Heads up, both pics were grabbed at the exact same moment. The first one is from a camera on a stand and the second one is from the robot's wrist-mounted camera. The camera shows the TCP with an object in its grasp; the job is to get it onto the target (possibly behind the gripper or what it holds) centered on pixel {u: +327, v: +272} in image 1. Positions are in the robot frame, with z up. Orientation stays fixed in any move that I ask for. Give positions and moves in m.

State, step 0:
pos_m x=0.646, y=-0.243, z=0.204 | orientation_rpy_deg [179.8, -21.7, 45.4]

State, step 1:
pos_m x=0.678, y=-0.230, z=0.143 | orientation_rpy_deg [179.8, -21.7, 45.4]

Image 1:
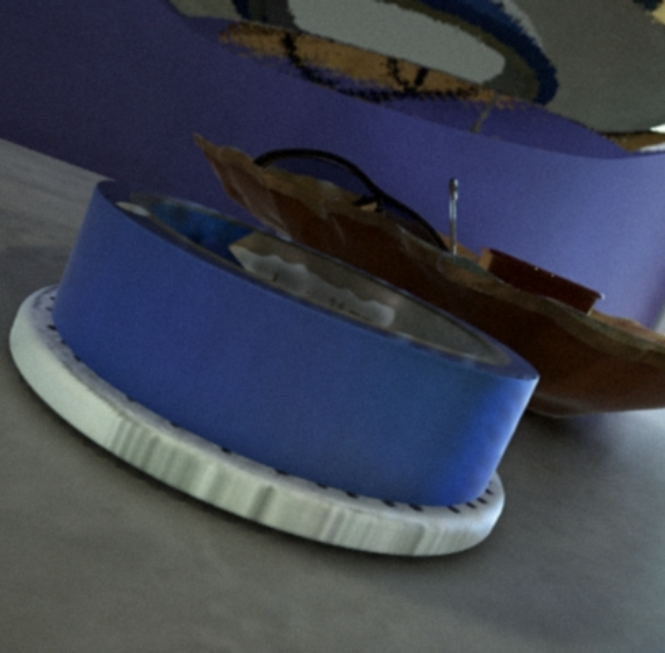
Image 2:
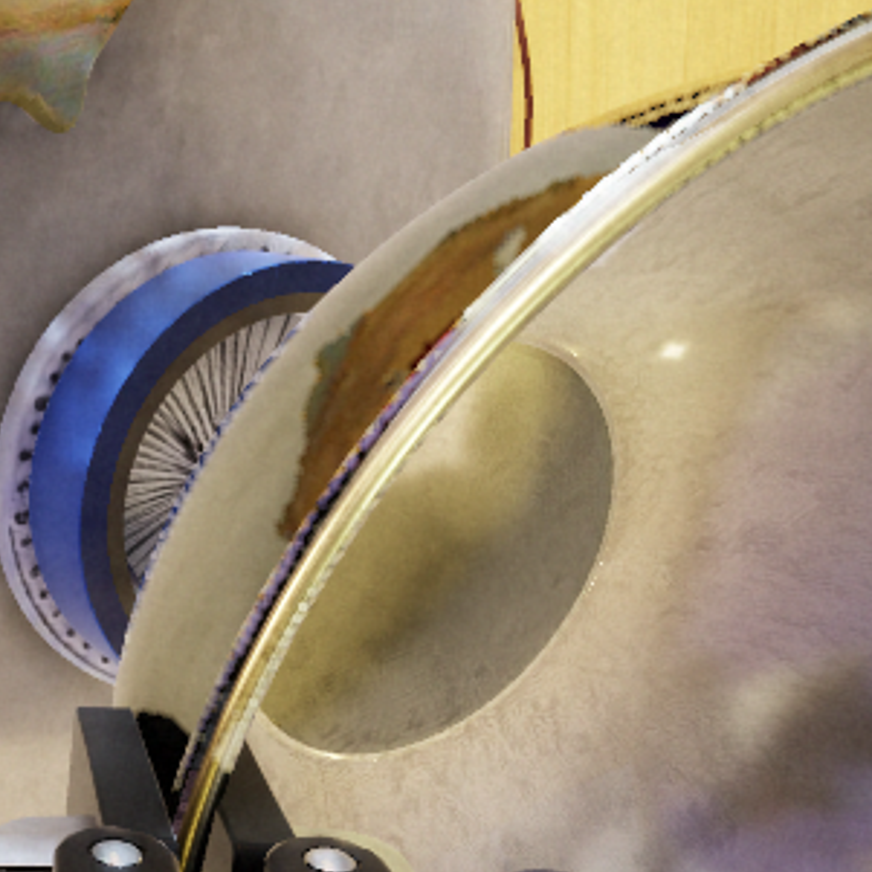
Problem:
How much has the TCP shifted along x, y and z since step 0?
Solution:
x=0.032, y=0.013, z=-0.061

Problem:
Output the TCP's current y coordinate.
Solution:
-0.230
